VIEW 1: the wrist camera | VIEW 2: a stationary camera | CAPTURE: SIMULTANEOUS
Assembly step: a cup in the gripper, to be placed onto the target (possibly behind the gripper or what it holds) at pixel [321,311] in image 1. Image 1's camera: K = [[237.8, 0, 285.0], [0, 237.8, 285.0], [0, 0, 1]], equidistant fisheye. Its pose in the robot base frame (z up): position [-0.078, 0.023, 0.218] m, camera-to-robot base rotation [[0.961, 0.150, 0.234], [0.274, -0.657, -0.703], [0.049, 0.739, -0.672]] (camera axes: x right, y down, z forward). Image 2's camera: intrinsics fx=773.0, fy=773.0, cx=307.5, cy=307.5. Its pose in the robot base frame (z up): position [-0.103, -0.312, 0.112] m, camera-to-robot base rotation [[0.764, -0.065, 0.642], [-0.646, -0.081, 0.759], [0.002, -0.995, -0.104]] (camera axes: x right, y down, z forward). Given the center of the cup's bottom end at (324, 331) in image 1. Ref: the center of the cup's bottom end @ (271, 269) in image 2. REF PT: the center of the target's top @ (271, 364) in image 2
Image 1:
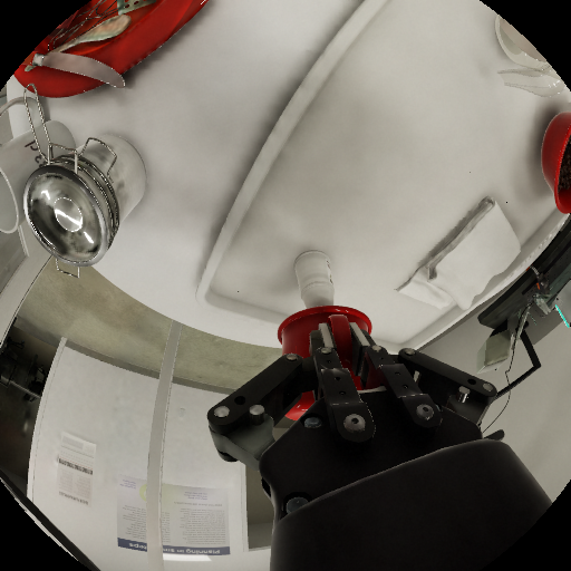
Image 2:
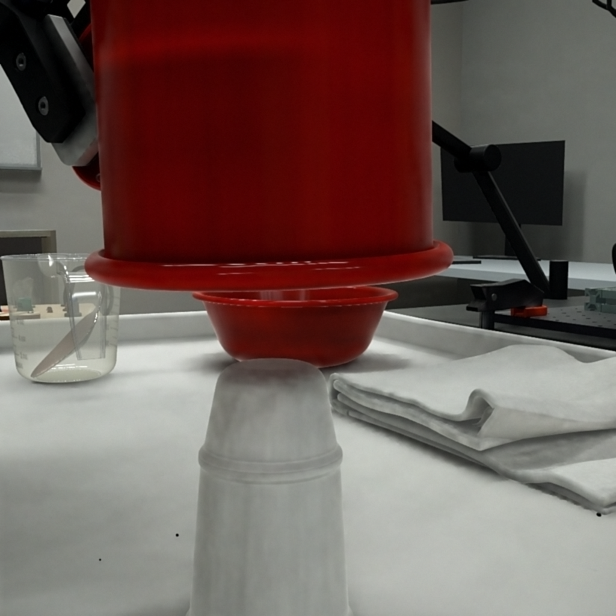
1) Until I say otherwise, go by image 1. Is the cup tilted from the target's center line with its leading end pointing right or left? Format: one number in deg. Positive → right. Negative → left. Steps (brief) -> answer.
Leading end at (324, 331)
10 mm back along its center line: (325, 341)
If it were straight, that would be at (326, 340)
The difference has a component of 0.7 px left
At about 1.06 px/mm, that's 0.7 / 1.06 = 0.7 mm
Its tail end leans asin(0.7 / 10) = 4° that way, so its leading end points right
So: 4
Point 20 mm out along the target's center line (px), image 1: (323, 328)
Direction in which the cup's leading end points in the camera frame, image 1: [0.01, -0.75, 0.66]
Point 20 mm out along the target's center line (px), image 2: (270, 287)
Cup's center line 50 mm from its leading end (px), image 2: (265, 66)
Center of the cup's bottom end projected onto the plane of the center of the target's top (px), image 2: (271, 363)
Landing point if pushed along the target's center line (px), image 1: (321, 311)
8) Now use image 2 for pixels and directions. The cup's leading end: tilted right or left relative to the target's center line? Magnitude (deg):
Right, 2°
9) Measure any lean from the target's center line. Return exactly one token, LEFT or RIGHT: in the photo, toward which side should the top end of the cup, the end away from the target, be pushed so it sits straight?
RIGHT
